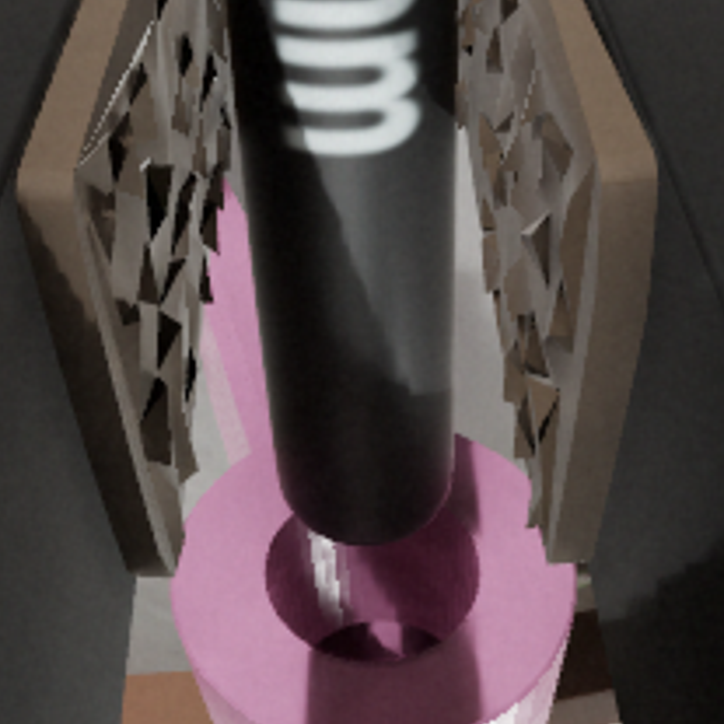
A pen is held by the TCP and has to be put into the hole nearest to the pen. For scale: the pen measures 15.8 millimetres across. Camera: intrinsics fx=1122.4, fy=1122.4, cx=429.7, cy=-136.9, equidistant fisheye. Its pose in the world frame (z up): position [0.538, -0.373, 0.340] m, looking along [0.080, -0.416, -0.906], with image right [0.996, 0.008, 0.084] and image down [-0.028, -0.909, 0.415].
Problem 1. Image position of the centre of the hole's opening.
[372, 569]
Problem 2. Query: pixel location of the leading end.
[366, 489]
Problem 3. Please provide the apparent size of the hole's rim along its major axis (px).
216
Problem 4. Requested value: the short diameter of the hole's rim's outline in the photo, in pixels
176
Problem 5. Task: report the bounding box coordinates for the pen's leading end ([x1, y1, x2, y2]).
[282, 430, 449, 552]
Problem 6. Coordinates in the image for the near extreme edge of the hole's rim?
[378, 662]
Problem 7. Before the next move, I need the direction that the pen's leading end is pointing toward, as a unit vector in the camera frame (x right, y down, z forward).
[0.00, 0.95, 0.31]
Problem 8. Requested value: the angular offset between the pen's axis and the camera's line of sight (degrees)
40
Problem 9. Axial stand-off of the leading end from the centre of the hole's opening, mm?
3 mm
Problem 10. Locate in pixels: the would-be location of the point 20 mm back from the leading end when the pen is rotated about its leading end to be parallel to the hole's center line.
[358, 353]
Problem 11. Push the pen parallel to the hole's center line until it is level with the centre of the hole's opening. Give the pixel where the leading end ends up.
[367, 503]
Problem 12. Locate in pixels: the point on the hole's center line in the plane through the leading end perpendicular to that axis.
[371, 555]
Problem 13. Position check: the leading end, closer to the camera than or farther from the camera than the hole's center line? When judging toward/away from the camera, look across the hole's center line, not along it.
farther
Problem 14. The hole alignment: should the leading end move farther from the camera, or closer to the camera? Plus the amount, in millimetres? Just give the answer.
7 mm closer
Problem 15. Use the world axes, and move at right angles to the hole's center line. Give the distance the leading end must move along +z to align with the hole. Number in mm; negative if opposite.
7
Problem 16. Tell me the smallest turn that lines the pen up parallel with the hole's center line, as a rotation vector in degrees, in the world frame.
[6, 0, 0]
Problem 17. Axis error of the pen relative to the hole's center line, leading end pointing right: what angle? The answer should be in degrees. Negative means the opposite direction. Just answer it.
0
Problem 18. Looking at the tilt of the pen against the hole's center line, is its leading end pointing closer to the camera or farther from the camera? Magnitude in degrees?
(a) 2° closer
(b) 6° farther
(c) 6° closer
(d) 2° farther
c
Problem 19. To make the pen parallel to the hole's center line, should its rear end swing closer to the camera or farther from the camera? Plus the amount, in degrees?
6° closer
